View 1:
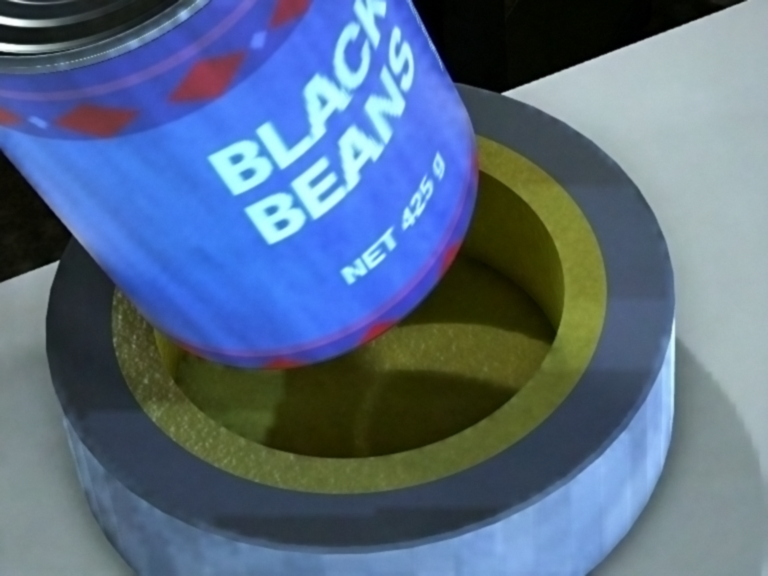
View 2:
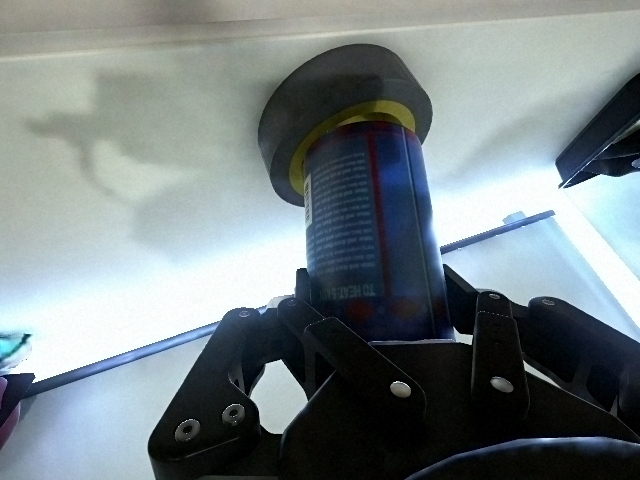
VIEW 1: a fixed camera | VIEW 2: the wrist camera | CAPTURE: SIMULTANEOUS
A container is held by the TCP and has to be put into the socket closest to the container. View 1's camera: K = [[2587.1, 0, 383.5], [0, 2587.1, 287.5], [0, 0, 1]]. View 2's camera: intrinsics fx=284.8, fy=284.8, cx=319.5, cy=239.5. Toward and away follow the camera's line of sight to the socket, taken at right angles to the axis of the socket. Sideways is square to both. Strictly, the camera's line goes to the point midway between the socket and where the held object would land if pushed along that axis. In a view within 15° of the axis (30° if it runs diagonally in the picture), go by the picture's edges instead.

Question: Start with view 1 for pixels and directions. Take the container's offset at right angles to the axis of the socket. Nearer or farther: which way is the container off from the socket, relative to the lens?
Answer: Farther
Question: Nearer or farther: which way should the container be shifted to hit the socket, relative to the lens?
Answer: Nearer
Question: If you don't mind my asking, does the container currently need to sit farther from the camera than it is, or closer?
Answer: closer
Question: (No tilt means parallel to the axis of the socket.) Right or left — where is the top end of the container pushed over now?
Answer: It is pushed over to the left.
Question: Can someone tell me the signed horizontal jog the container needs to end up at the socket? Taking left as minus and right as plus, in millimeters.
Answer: +9.5 mm
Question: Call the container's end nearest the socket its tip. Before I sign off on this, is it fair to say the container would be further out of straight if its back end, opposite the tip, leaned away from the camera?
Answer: No
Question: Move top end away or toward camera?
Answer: away
